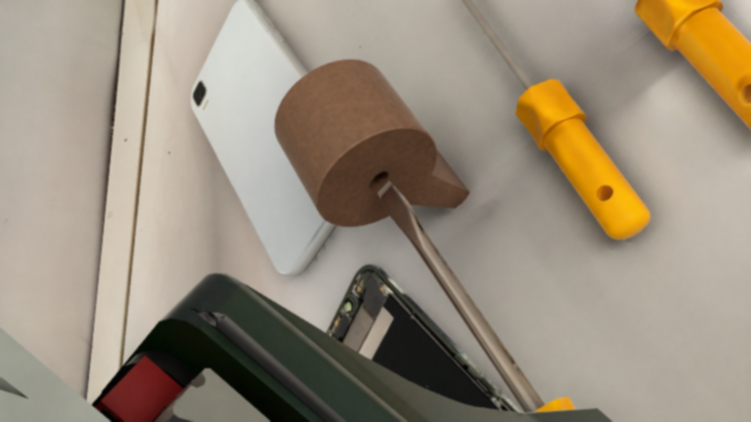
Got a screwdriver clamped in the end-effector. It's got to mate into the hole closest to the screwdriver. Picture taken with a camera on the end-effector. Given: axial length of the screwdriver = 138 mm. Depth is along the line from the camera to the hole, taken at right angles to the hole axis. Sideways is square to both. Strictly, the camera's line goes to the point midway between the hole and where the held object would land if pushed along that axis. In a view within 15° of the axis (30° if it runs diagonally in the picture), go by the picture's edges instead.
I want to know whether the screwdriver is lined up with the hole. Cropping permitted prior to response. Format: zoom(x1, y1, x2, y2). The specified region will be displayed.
zoom(340, 130, 470, 260)
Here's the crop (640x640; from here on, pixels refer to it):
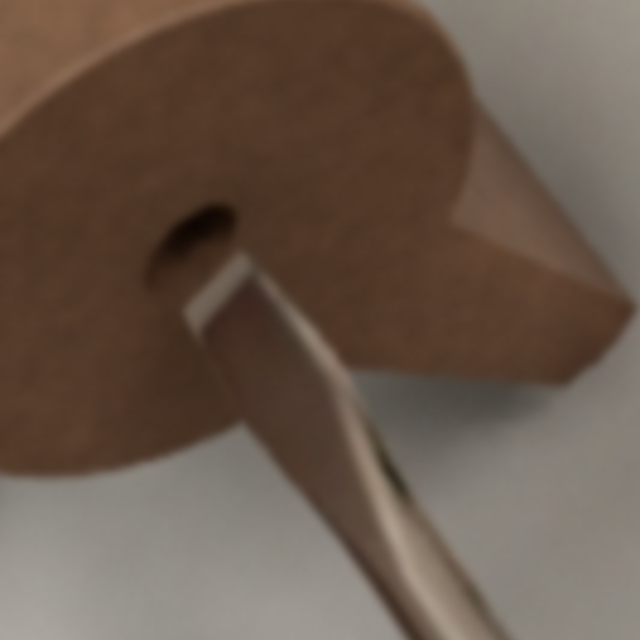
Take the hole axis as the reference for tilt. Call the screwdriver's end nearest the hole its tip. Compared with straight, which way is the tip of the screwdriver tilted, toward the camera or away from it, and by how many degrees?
Toward the camera, 3°
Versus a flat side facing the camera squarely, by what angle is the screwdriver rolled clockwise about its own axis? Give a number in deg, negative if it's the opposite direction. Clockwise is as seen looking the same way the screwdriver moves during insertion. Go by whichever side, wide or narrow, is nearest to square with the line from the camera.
-21
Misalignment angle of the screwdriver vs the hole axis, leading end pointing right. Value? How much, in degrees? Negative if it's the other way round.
0
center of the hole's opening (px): (189, 249)
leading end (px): (215, 281)
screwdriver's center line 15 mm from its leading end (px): (331, 451)
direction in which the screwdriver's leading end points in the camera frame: [-0.47, -0.72, 0.50]
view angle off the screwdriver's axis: 58°
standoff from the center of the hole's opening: 3.7 mm
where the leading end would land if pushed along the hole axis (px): (189, 243)
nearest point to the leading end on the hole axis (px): (215, 288)
